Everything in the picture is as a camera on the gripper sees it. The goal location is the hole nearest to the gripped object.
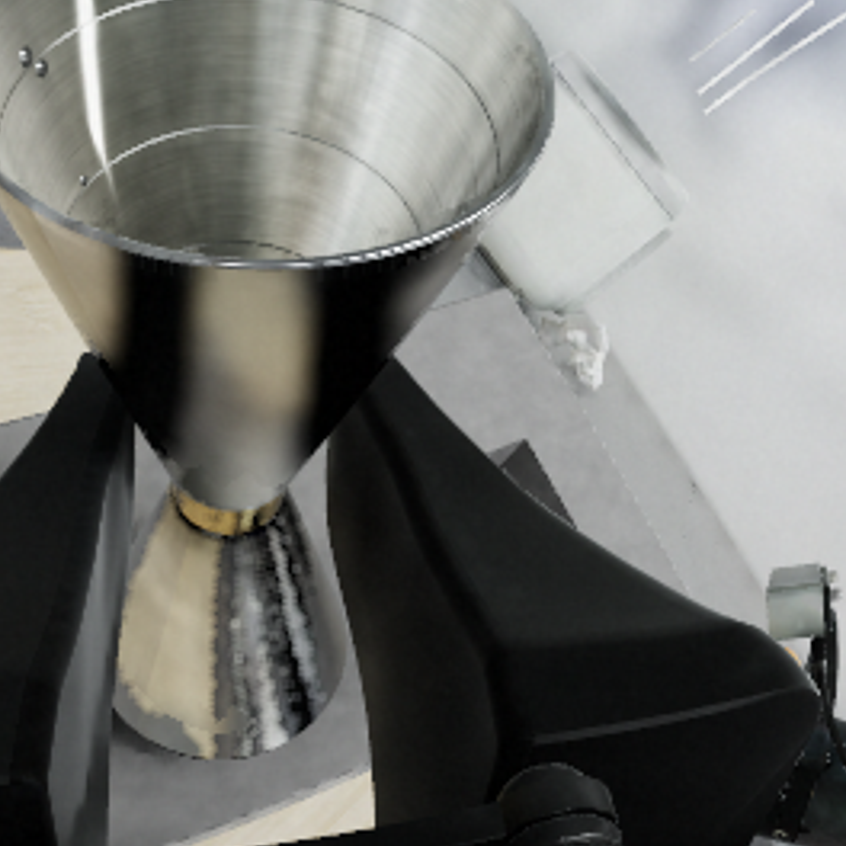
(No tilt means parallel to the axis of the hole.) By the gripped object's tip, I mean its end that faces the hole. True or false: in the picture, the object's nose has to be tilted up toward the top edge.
True
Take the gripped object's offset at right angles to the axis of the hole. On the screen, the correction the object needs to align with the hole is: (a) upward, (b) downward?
(a) upward
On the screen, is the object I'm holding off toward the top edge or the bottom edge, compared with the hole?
bottom
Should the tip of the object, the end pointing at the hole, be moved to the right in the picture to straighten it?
No
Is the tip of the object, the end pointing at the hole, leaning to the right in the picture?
Yes
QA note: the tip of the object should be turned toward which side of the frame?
Left
